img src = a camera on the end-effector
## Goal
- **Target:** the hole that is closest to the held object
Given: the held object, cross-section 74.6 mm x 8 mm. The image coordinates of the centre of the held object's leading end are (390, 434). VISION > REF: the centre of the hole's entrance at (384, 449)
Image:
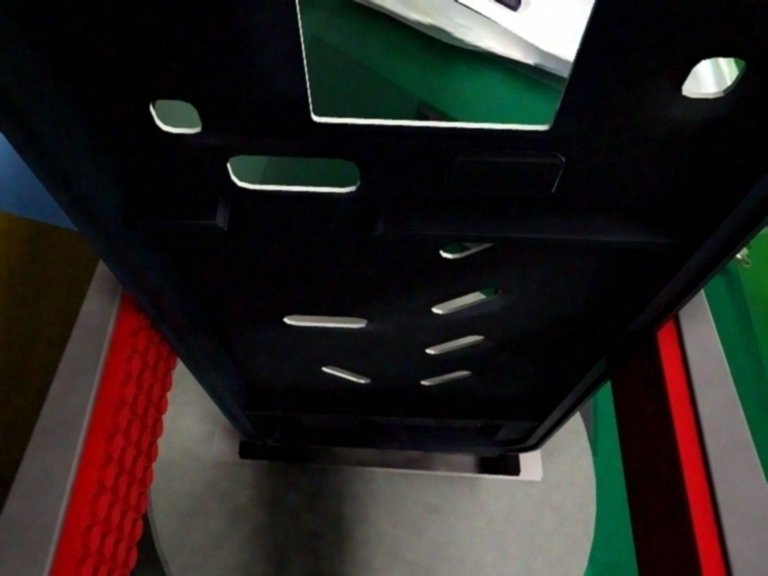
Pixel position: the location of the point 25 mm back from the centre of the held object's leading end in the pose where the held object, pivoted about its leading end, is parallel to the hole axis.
(414, 401)
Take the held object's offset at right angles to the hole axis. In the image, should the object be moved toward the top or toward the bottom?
Bottom
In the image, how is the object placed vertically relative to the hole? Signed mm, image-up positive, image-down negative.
+2 mm
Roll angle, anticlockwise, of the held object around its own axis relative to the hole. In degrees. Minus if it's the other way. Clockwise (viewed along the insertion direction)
-1
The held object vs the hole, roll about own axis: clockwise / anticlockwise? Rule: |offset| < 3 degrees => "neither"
neither
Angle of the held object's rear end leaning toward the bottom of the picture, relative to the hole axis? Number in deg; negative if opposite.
5
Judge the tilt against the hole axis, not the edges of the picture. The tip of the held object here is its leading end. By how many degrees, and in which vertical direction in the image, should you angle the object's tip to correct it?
5° down
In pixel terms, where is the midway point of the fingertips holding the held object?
(397, 269)
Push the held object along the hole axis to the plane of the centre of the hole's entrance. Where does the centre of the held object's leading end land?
(384, 443)
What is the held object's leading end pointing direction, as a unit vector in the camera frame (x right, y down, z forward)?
[-0.01, 0.43, 0.90]
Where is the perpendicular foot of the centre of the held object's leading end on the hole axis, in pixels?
(390, 441)
